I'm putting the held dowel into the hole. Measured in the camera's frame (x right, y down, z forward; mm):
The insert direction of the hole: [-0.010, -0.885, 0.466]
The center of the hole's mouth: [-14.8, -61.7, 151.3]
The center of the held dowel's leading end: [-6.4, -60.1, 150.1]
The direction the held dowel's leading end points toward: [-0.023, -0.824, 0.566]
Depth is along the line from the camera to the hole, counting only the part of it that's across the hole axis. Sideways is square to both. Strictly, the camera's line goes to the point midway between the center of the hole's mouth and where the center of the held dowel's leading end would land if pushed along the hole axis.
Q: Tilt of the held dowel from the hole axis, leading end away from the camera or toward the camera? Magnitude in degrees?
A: away, 7°
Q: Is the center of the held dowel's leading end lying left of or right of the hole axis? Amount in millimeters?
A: right, 8.3 mm
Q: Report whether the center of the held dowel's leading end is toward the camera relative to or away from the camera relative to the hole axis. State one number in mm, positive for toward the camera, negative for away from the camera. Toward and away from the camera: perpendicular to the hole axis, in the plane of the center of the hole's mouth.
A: 1.0
